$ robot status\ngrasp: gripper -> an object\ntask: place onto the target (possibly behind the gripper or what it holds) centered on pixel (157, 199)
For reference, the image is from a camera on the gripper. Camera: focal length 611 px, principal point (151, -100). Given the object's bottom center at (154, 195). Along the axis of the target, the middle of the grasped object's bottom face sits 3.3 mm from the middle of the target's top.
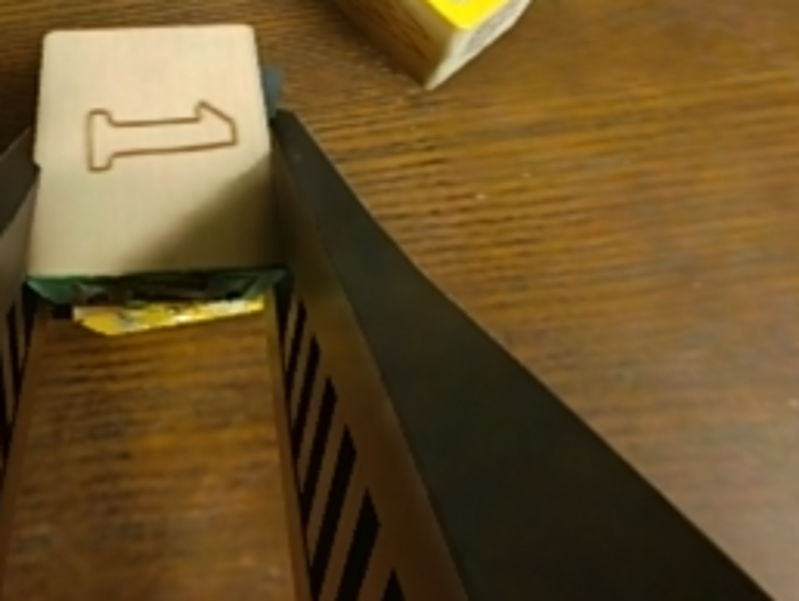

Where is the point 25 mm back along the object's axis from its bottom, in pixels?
(152, 146)
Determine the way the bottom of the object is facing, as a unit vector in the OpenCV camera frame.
[0.01, 0.63, 0.78]
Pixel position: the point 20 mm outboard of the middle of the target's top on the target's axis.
(142, 164)
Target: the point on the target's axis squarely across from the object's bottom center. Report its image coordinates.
(155, 194)
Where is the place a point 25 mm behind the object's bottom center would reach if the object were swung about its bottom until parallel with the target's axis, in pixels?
(133, 147)
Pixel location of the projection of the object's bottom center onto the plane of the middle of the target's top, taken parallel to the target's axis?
(156, 200)
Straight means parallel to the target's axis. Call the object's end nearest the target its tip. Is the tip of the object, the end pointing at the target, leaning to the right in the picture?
No
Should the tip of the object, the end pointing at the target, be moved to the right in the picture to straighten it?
Yes
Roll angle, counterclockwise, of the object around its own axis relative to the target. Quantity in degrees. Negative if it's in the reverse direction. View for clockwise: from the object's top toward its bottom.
-5.7
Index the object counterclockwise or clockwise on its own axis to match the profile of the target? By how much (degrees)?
Counterclockwise, 5.7°
